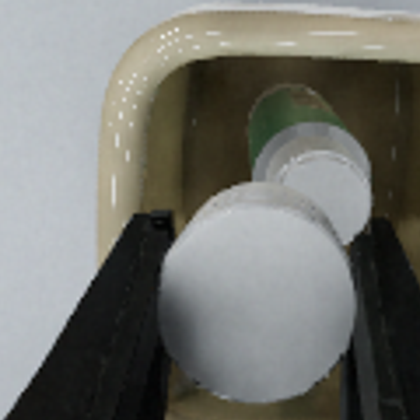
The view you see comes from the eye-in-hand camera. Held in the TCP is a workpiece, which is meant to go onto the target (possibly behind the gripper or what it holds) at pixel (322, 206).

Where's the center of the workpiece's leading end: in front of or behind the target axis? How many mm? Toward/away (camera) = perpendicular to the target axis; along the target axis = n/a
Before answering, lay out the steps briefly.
Leading end at (261,261), target at (322,206)
Gap along the axis ≈ 20.2 mm
Pushed straight on, it lands at (257,223)
Its miss has a component of 1.7 px away from the viewer
Scale that way ≈ 5.26 px/mm
Offset = 1.7 / 5.26 = 0.3 mm
=> 0.3 mm behind

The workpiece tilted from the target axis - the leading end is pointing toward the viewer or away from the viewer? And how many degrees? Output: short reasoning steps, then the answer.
Leading end at (261,261)
20 mm back along its center line: (258,294)
If it were straight, that would be at (265,314)
The difference has a component of 20.2 px toward the viewer
At about 7.2 px/mm, that's 20.2 / 7.2 = 2.8 mm
Its tail end leans asin(2.8 / 20) = 8° that way, so its leading end points away from the viewer
=> 8 deg away
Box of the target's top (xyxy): [274, 158, 370, 252]
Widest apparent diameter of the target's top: 97 px
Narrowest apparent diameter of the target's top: 92 px
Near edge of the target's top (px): (311,159)
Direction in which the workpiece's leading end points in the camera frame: [-0.02, -0.07, 1.00]
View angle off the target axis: 17 deg
